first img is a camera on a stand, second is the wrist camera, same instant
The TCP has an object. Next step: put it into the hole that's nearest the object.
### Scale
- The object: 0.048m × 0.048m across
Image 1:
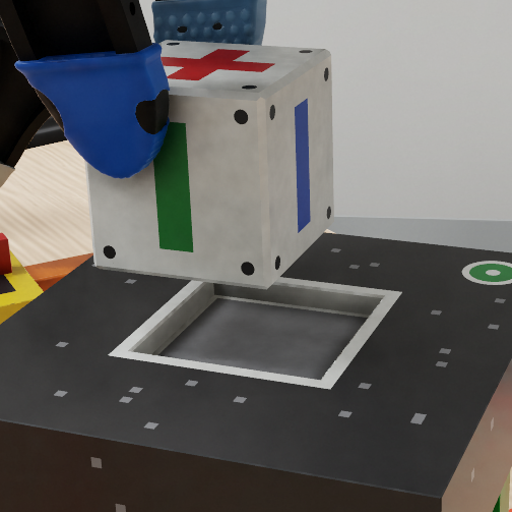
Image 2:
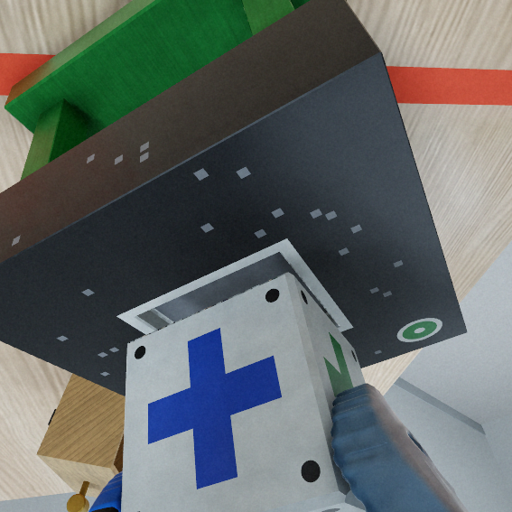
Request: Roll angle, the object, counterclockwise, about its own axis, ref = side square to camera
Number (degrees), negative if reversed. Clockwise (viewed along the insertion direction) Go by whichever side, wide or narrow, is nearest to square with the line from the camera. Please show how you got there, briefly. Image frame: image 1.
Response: Across its leading end, its midline runs from (135, 237) to (305, 256)
Square to the camera, that would run from (125, 251) to (310, 242)
So it's rolled about 25° clockwise
=> -25

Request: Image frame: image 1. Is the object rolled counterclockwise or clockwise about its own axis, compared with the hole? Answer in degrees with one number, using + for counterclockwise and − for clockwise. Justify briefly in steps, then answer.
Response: Across its leading end, its midline runs from (135, 237) to (305, 256)
Matched to the hole, that would run from (135, 237) to (304, 257)
So it's rolled about 0°
=> 0

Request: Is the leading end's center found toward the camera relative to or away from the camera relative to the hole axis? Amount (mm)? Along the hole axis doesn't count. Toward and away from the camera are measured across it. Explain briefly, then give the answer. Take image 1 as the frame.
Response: Image 1: leading end at (218, 247), hole at (261, 322)
Image 2: leading end at (248, 343), hole at (244, 322)
Let g be the gap along the axis, d the offset away from image 1's camera, and s the offset to the right in image 1
s ≈ -10.2 mm
In image 1 it looks 20.0 mm out along the axis: 0.91 g + 0.42 d + 0.01 s = 20.0
In image 2 it looks 6.1 mm out along the axis: 0.85 g - 0.39 d + 0.35 s = 6.1
Solving: g = 16.7 mm, d = 11.6 mm
=> Away, 11.6 mm

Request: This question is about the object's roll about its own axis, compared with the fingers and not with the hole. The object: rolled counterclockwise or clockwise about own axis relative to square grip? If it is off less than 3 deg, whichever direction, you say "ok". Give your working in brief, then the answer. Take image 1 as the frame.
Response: Across its leading end, its midline runs from (135, 237) to (305, 256)
Square in the fingers, that would run from (134, 238) to (305, 256)
So it's rolled about 1° clockwise
=> ok

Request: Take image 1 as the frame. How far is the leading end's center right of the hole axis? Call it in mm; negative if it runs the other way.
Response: -10.2

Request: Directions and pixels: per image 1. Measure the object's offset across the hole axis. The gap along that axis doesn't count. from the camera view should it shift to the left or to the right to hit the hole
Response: to the right
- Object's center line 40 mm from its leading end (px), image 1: (210, 96)
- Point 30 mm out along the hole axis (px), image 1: (256, 212)
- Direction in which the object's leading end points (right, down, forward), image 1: [0.03, 0.92, 0.39]
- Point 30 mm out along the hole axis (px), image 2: (257, 410)
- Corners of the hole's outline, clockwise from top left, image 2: (135, 317), (280, 252), (339, 326), (219, 371)
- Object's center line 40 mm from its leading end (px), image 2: (273, 500)
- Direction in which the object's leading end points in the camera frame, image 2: [-0.14, -0.76, 0.64]
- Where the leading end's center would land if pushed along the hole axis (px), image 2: (240, 295)
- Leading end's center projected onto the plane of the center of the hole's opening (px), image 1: (221, 305)
